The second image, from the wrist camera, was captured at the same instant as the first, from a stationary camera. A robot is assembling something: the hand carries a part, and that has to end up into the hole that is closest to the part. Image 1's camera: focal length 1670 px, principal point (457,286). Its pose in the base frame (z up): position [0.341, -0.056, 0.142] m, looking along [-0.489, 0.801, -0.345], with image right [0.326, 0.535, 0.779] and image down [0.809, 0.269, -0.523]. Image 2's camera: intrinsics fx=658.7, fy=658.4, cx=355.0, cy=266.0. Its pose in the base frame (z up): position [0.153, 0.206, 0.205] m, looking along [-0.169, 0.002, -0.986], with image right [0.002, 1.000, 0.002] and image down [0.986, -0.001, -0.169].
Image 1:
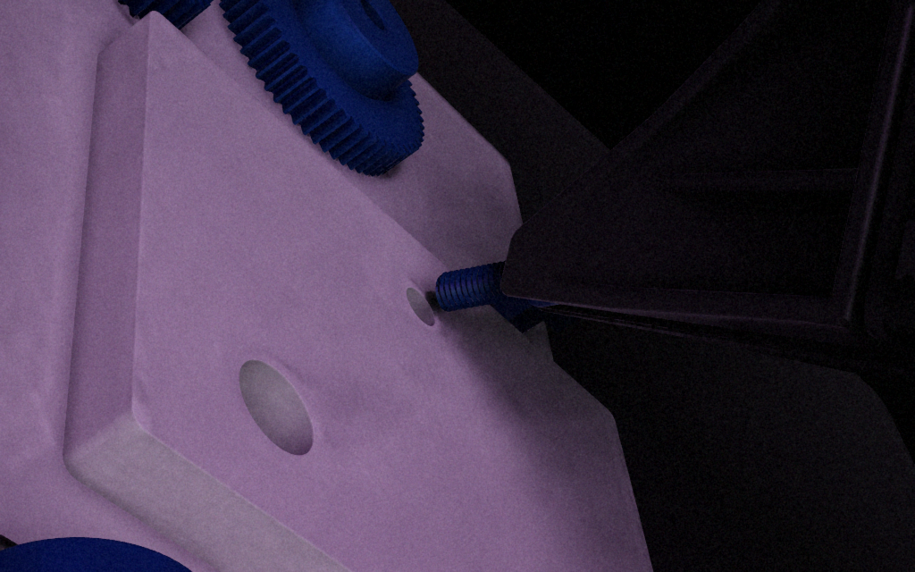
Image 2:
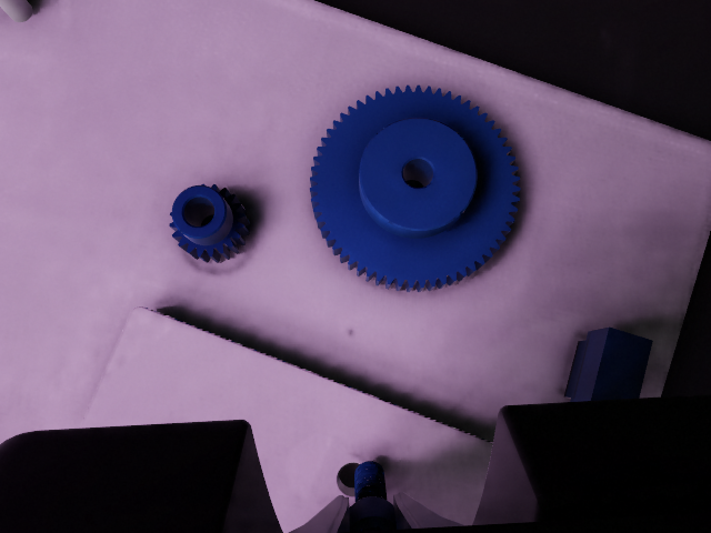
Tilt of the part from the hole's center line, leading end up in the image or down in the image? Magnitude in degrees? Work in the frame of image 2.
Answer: 23° up
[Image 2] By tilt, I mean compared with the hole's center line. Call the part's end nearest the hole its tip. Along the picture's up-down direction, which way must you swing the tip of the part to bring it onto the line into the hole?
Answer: Downward
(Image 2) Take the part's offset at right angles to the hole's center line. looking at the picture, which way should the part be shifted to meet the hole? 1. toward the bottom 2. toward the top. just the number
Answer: 1
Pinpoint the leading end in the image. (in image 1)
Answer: (445,292)
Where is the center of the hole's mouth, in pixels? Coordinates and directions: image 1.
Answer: (421,306)
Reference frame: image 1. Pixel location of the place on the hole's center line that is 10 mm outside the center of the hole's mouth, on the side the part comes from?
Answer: (460,279)
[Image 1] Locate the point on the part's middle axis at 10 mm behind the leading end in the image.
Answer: (488,284)
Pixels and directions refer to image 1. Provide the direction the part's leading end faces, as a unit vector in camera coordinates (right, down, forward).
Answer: [-0.85, 0.16, 0.50]
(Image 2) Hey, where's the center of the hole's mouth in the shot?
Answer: (353,479)
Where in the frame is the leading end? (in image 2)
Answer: (369,473)
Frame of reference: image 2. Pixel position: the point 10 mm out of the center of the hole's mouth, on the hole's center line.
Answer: (353,485)
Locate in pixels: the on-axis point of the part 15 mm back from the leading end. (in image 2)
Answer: (371,506)
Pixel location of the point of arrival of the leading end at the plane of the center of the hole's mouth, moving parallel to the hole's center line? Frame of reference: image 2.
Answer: (368,471)
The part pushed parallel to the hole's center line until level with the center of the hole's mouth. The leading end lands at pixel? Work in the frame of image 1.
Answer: (429,303)
